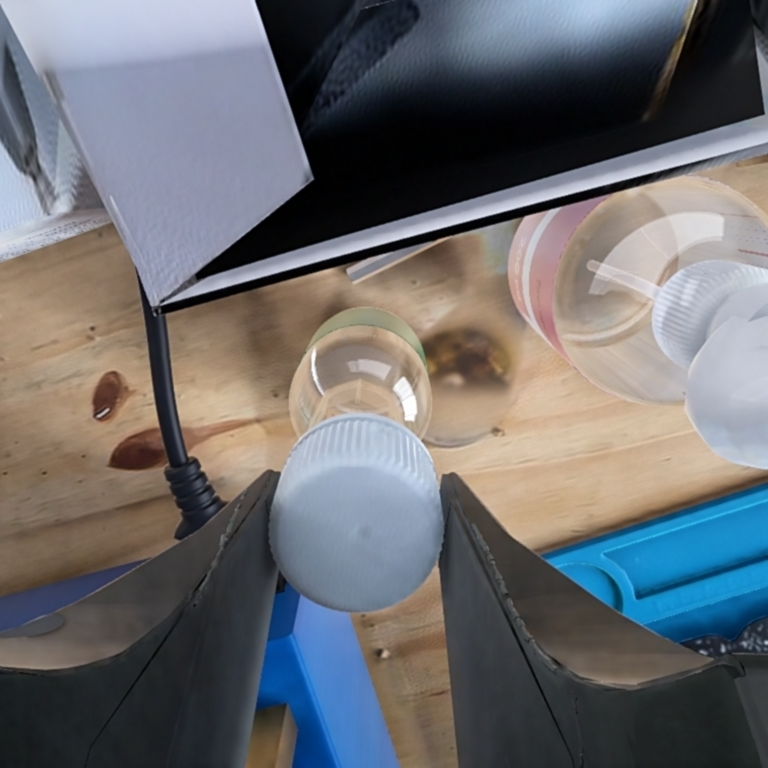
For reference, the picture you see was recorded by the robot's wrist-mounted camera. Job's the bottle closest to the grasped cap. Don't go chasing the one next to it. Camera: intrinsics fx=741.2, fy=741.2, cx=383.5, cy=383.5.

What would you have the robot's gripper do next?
Move the grasped cap 2.0 mm left and 6.0 mm away from the camera. Then push it straight on.

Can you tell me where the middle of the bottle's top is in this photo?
[354, 448]

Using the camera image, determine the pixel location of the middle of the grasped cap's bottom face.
[359, 486]

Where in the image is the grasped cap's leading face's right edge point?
[436, 493]

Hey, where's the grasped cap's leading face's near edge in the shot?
[366, 412]

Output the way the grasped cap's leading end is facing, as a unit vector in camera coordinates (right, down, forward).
[0.00, -0.26, 0.96]

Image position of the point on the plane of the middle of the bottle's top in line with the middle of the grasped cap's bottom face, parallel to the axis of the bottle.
[364, 426]

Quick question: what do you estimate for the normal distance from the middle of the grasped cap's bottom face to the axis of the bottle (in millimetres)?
6.3

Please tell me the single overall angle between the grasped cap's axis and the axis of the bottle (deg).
0
